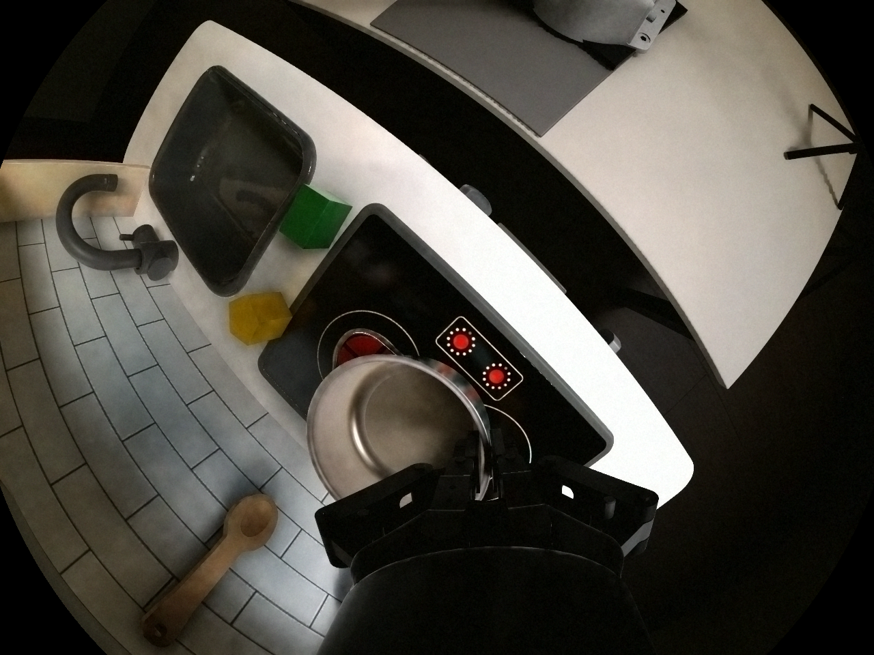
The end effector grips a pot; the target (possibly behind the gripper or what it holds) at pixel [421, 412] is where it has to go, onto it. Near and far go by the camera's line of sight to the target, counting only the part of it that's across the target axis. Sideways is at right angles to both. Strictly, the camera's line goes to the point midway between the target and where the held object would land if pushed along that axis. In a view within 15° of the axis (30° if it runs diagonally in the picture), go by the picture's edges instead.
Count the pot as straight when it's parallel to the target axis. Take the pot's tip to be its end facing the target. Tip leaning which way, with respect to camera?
Away from the camera.
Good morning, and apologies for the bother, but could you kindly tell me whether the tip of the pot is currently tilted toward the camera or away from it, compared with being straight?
Away
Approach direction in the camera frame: [0.18, -0.23, 0.96]
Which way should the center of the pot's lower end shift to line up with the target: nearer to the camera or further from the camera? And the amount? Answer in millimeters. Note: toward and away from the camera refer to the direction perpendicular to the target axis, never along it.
Nearer, 1.3 mm
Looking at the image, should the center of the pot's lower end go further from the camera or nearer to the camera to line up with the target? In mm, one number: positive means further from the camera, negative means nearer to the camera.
-1.3
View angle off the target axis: 31°
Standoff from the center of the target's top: 21.3 mm
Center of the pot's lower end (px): [416, 427]
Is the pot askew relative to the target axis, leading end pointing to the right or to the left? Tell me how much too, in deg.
Right, 9°
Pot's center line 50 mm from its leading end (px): [390, 453]
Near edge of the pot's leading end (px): [445, 370]
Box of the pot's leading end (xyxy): [357, 362, 483, 485]
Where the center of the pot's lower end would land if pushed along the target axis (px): [423, 414]
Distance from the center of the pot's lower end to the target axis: 2.1 mm
